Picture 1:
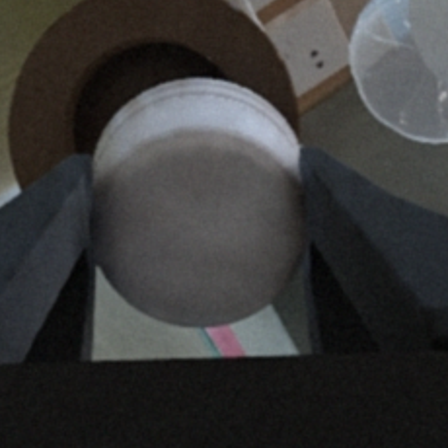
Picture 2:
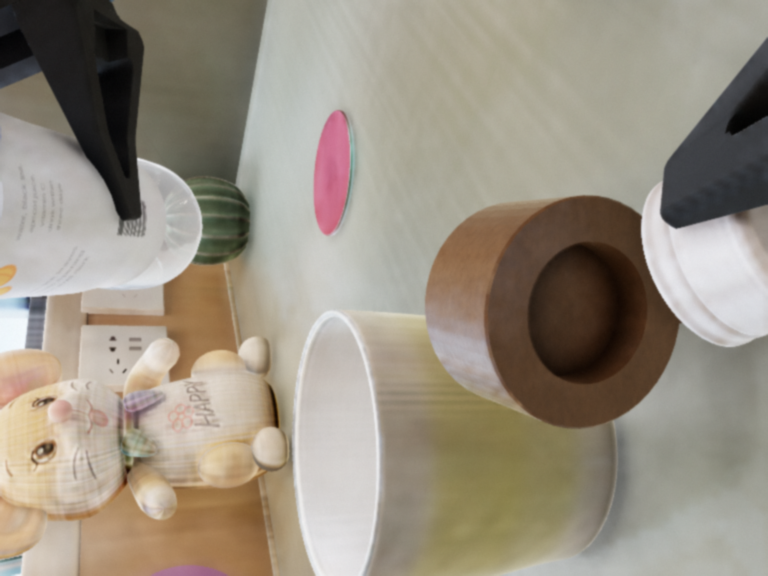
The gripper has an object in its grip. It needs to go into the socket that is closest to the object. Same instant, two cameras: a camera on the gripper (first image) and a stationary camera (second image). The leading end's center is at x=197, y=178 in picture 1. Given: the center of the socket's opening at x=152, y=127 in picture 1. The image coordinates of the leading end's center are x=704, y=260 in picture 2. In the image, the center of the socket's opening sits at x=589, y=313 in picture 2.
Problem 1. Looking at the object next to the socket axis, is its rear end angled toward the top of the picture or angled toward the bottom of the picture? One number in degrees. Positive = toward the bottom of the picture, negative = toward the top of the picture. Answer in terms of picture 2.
-22
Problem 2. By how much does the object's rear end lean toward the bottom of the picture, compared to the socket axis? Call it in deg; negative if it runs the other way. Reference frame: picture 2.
-22
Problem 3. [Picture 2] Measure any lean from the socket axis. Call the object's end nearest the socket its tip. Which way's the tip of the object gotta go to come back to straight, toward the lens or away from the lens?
Away
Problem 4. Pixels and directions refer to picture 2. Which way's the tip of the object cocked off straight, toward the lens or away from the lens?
Toward
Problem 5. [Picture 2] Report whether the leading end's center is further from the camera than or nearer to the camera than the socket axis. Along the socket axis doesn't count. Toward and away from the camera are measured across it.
nearer
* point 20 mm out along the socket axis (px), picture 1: x=139, y=124
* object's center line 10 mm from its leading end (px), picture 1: x=199, y=208
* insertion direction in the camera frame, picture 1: [0.08, 0.16, 0.98]
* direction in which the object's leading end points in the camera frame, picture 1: [0.00, -0.24, 0.97]
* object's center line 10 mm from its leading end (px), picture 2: x=755, y=239
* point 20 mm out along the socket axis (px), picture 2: x=651, y=322
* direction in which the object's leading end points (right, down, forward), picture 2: [-0.49, 0.31, 0.81]
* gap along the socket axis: 37.2 mm
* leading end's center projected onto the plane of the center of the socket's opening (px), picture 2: x=576, y=255
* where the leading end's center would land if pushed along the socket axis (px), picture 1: x=211, y=173
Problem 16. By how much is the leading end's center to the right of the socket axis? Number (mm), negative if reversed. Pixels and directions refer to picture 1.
10.6
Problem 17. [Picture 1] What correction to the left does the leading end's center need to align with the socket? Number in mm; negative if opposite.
10.6
